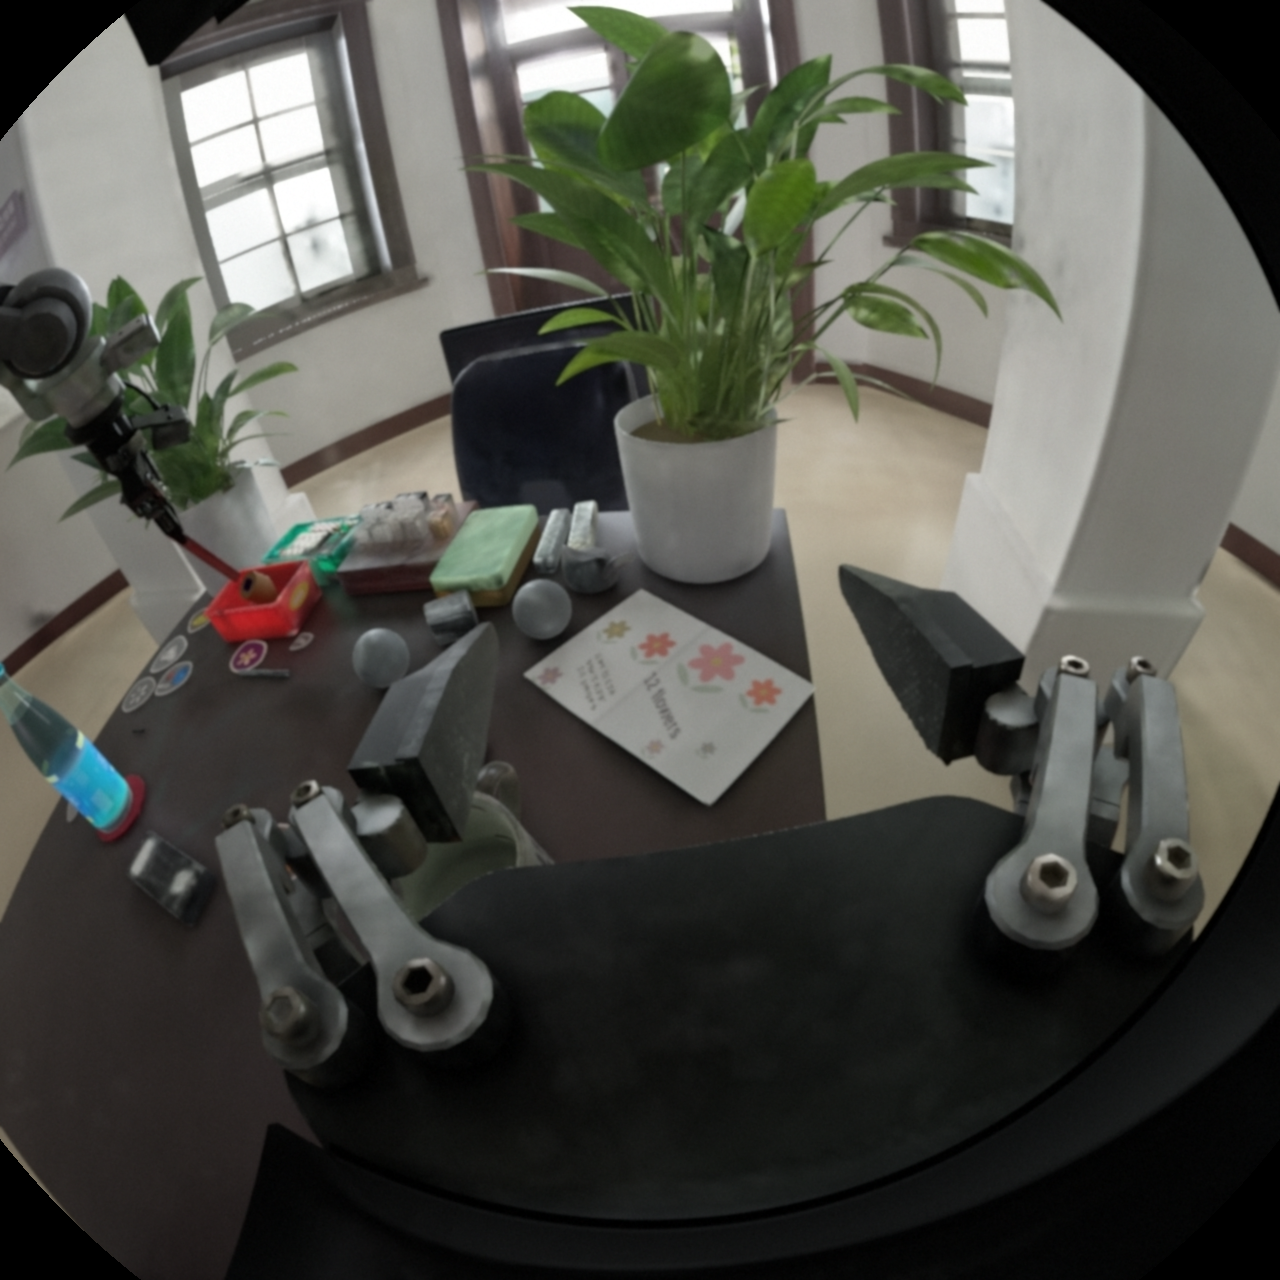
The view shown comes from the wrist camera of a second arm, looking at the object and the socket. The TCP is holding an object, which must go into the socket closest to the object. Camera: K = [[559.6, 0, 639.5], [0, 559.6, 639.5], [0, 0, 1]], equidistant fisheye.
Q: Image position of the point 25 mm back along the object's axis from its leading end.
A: [223, 568]
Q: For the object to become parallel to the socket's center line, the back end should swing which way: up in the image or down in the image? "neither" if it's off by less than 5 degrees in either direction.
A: down
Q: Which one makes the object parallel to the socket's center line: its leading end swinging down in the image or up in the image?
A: up
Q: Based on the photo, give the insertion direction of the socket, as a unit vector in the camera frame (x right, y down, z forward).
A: [0.26, 0.22, 0.94]
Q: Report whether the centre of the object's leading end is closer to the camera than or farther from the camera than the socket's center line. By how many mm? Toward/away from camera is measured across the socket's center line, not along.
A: Can't tell exactly from this view: somewhere between 3.0 mm closer and 8.0 mm farther. A closer look or another angle would help.
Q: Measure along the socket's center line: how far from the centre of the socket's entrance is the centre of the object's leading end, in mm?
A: 19.9 mm
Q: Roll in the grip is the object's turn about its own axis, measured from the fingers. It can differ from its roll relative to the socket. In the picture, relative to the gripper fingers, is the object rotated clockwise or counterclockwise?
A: It's rotated counterclockwise.
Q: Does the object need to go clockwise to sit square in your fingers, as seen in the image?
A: Yes
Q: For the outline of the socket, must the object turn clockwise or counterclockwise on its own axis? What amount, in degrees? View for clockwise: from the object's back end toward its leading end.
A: Can't tell exactly from this view: probably between 7 degrees clockwise and 29 degrees counterclockwise. I'd look again from closer, or from another side.
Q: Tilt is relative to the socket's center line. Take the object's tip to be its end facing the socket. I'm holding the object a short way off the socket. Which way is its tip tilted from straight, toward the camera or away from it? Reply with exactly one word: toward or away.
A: away
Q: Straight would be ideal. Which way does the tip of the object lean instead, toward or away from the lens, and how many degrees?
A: Away from the lens, 8°
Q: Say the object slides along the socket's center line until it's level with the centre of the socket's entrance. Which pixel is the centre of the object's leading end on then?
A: [247, 581]
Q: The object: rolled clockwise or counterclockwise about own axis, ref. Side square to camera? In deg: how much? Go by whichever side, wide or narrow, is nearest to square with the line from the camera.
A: Unclear from this view: somewhere between 23 degrees clockwise and 13 degrees counterclockwise. I'd look again from closer, or from another side.
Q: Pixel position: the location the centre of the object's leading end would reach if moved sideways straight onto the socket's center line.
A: [236, 580]
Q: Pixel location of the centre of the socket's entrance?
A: [247, 584]
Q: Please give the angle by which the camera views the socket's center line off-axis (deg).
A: 58
